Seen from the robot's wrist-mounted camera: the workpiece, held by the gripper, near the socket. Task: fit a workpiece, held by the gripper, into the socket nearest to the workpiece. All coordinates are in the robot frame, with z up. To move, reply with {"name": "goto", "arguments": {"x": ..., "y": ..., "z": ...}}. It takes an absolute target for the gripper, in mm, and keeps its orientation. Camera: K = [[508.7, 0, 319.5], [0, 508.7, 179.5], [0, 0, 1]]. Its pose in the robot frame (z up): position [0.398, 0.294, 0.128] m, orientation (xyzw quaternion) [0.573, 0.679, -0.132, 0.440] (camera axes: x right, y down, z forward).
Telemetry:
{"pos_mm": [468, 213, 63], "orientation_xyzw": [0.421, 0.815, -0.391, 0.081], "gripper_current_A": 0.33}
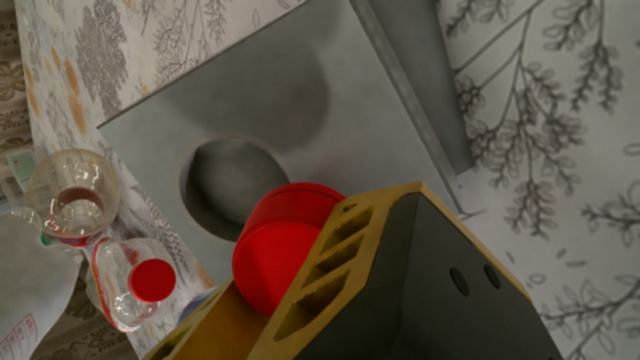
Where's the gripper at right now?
[468, 213, 63]

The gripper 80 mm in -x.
{"name": "goto", "arguments": {"x": 388, "y": 213, "z": 63}}

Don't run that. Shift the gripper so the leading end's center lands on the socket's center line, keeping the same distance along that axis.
{"name": "goto", "arguments": {"x": 464, "y": 196, "z": 77}}
